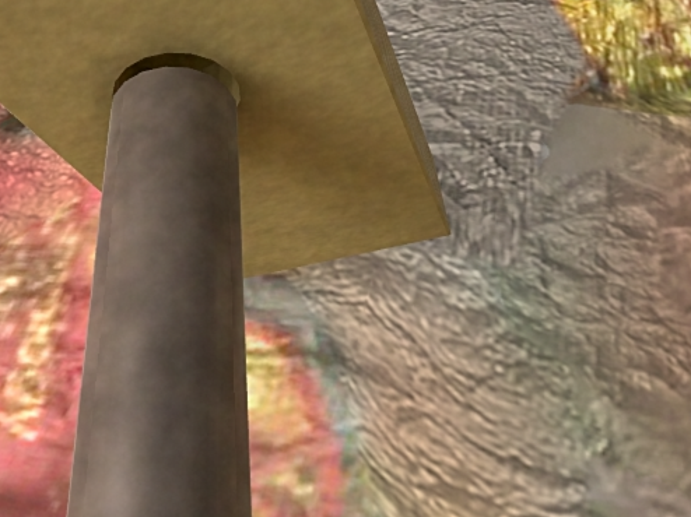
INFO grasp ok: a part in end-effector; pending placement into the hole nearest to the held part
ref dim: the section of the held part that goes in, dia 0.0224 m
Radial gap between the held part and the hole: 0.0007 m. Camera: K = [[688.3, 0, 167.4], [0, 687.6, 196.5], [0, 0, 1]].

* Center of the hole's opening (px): (176, 97)
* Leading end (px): (174, 113)
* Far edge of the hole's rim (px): (175, 137)
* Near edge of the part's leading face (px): (174, 66)
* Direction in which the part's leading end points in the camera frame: [0.03, -0.81, 0.59]
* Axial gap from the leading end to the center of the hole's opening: 5.9 mm
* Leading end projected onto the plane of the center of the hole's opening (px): (174, 87)
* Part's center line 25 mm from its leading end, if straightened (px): (172, 236)
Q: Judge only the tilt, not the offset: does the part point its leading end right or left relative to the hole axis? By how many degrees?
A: Right, 1°
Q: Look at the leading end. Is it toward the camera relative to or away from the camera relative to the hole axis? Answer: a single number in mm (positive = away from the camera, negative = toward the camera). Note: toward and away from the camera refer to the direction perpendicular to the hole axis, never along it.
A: -2.8
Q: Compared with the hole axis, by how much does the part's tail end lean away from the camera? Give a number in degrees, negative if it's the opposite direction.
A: -4
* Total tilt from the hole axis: 4°
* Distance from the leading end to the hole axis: 2.8 mm
